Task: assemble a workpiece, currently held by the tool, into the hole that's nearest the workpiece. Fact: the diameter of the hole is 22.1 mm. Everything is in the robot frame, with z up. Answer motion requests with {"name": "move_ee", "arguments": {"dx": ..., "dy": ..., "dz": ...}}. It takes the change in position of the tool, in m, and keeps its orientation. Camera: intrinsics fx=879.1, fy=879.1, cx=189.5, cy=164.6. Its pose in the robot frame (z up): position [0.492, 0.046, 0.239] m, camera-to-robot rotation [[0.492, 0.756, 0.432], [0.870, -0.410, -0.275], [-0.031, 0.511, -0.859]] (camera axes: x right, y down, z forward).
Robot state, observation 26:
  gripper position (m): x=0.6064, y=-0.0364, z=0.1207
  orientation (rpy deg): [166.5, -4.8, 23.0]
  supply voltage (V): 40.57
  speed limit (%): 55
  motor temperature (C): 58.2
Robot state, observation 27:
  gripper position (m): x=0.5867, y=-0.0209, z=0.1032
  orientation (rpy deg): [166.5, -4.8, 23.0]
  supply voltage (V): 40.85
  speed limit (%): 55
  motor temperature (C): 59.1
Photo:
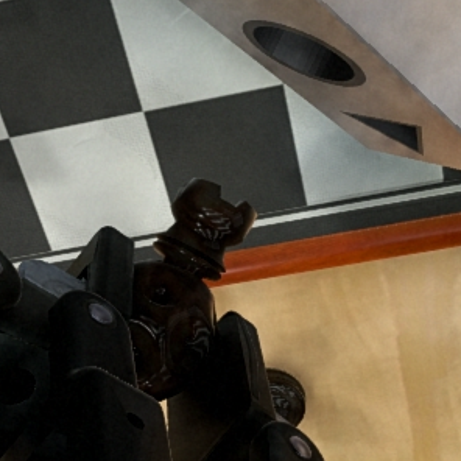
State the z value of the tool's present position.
0.1032

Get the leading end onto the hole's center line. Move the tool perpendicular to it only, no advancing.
{"name": "move_ee", "arguments": {"dx": -0.0009, "dy": 0.0034, "dz": 0.0048}}

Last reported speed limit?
55%
